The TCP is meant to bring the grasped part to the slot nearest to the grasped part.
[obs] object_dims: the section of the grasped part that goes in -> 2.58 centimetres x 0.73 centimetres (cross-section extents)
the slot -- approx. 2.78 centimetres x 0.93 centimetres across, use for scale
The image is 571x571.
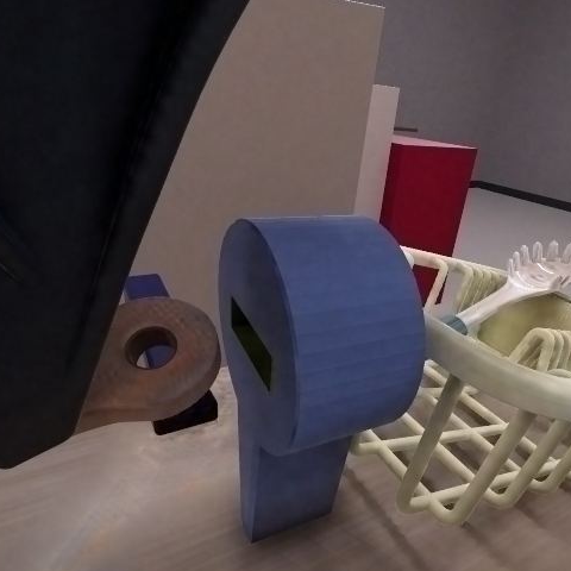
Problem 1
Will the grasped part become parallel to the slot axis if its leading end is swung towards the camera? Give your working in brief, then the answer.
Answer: Leading end at (216, 334)
10 mm back along its center line: (170, 350)
If it were straight, that would be at (168, 342)
The difference has a component of 0.6 px away from the camera
At about 0.54 px/mm, that's 0.6 / 0.54 = 1.1 mm
Its rear end leans asin(1.1 / 10) = 6° that way, so its leading end points towards the camera
=> No

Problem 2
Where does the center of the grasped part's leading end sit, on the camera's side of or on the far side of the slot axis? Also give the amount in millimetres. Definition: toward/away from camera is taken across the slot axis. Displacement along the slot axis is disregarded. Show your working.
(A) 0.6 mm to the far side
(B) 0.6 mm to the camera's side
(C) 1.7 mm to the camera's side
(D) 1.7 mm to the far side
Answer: Leading end at (216, 334), slot at (249, 340)
Gap along the axis ≈ 7.4 mm
Pushed straight in, it lands at (249, 329)
Its miss has a component of 2.1 px towards the camera
Scale that way ≈ 1.25 px/mm
Offset = 2.1 / 1.25 = 1.7 mm
=> C

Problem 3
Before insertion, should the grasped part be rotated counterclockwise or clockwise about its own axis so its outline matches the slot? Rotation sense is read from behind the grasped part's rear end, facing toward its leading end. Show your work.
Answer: Across its leading end, its midline runs from (207, 314) to (226, 356)
Matched to the slot, that would run from (209, 321) to (224, 349)
So it's rolled about 23° clockwise
=> Counterclockwise

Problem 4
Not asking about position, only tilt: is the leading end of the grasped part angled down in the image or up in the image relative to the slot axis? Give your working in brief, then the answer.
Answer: Leading end at (216, 334)
10 mm back along its center line: (170, 350)
If it were straight, that would be at (168, 342)
The difference has a component of 8.5 px down in the image
At about 4.82 px/mm, that's 8.5 / 4.82 = 1.8 mm
Its rear end leans asin(1.8 / 10) = 10° that way, so its leading end points up in the image
=> Up
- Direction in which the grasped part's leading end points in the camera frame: [0.88, -0.33, 0.33]
